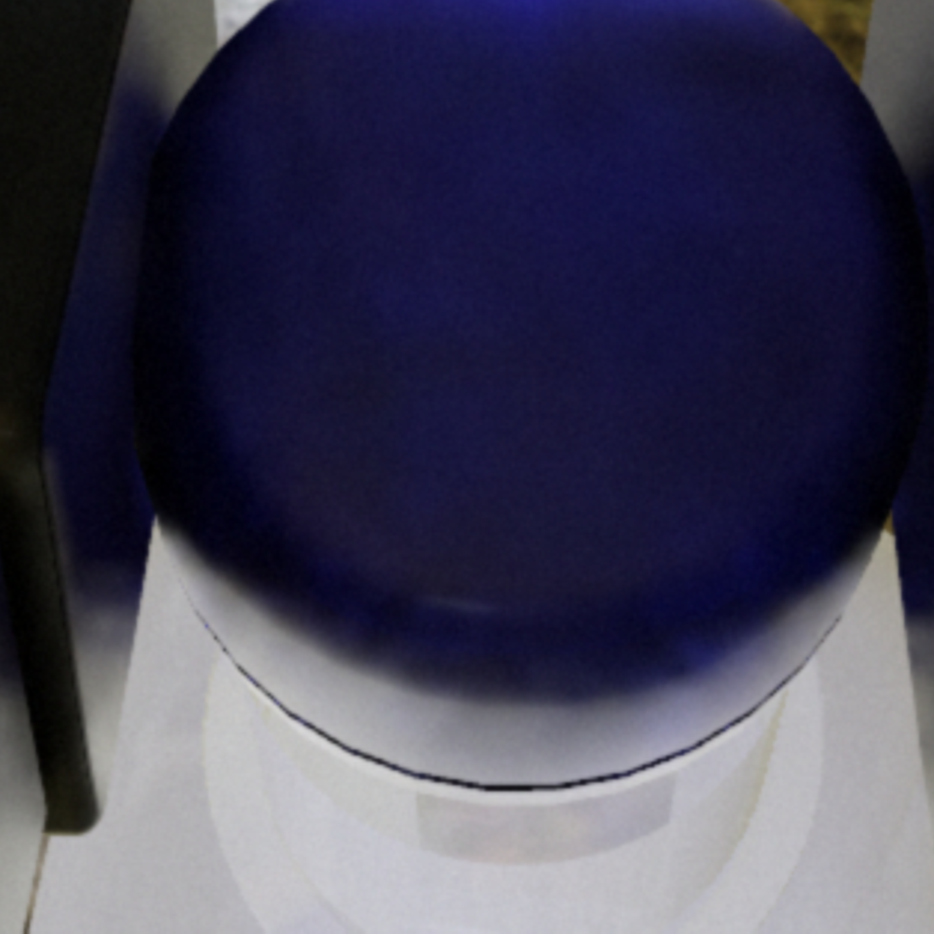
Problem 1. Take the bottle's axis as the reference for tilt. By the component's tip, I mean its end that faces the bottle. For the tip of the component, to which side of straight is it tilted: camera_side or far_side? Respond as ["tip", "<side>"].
["tip", "far_side"]
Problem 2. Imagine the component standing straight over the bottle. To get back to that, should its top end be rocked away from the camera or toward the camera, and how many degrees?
Away from the camera, 8 degrees.
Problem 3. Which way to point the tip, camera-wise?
Toward the camera.
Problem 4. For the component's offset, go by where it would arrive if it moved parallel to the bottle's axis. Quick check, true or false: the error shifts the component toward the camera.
False
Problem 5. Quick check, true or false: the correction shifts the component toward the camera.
True
